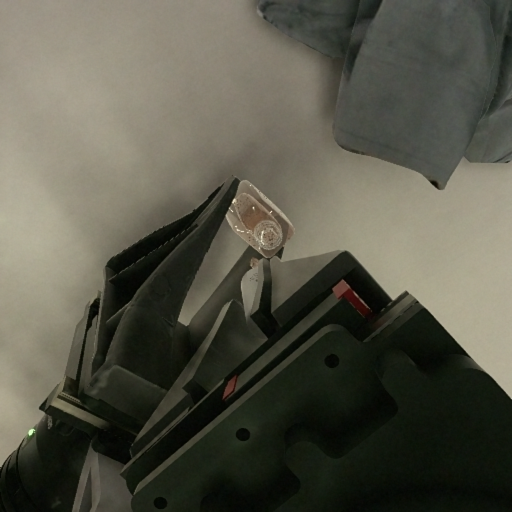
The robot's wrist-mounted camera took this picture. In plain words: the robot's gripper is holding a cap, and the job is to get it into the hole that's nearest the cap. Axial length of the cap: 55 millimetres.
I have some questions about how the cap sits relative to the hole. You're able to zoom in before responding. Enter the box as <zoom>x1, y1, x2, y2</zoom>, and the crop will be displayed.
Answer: <zoom>200, 200, 300, 300</zoom>
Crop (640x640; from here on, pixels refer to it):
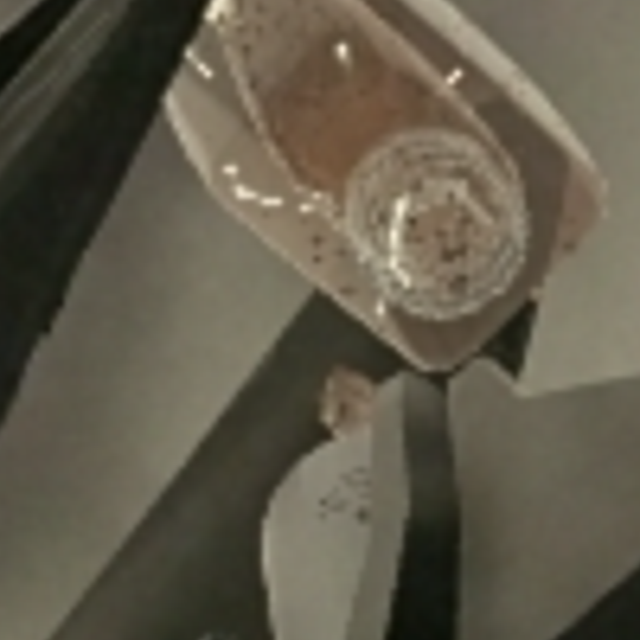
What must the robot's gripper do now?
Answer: Tilt the cap's back end 7 degrees right and 3 degrees down in the image, pivoting on its leading end. Shift the cap 7.4 mm right and 9.2 mm up in the image. Then push it straight in.
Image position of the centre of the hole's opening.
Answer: (448, 245)
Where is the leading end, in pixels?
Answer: (344, 386)
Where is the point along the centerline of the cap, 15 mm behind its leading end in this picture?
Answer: (365, 471)
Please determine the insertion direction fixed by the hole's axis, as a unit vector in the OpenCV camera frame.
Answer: [-0.22, -0.39, 0.90]
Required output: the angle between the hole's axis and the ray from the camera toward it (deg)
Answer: 25 degrees
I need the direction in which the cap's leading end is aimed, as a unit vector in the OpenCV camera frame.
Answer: [-0.09, -0.35, 0.93]
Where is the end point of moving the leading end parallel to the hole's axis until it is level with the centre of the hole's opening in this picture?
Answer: (341, 380)
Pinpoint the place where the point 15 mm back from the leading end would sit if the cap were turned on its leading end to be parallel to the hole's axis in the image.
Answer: (395, 480)
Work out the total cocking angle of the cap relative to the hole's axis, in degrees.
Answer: 8 degrees
